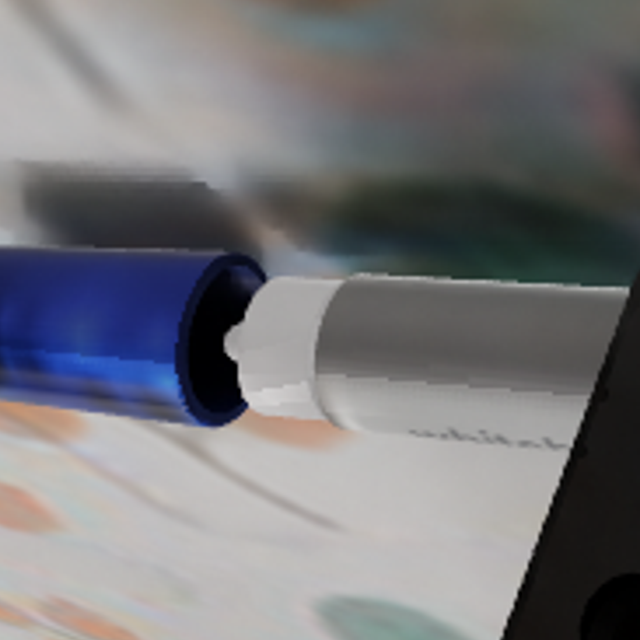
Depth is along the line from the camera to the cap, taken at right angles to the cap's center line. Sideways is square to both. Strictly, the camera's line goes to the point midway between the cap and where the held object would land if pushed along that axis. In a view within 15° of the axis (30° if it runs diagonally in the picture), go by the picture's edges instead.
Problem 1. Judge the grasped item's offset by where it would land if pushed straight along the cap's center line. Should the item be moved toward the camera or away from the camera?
away from the camera
